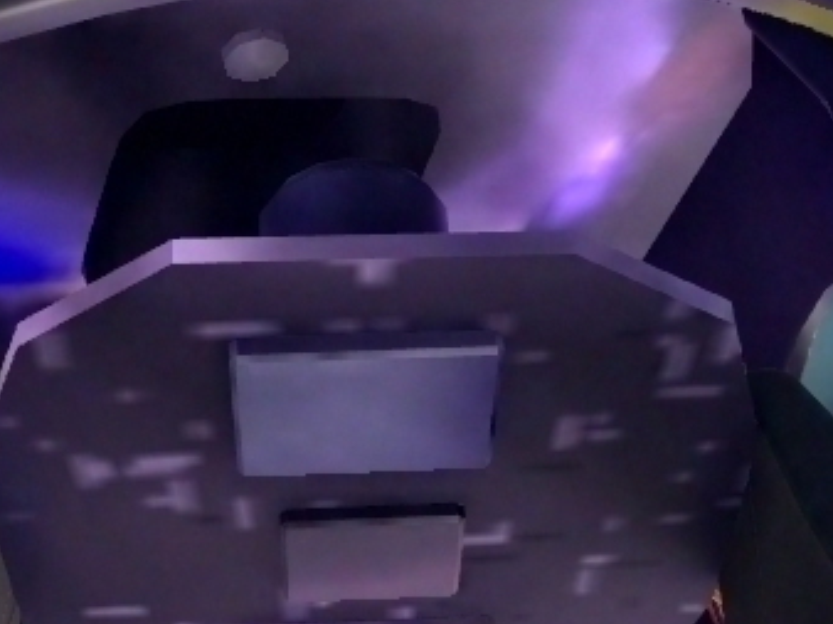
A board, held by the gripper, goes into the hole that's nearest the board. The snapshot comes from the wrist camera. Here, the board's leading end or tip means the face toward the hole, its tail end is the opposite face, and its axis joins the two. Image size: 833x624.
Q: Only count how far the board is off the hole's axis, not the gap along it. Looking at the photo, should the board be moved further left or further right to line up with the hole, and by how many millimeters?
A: Further left, 5.7 mm
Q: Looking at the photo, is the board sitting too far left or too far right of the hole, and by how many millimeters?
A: Too far right, 5.7 mm
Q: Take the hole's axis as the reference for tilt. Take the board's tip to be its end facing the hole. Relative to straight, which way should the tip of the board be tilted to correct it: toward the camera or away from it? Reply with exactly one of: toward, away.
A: toward
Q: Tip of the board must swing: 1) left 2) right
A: 1
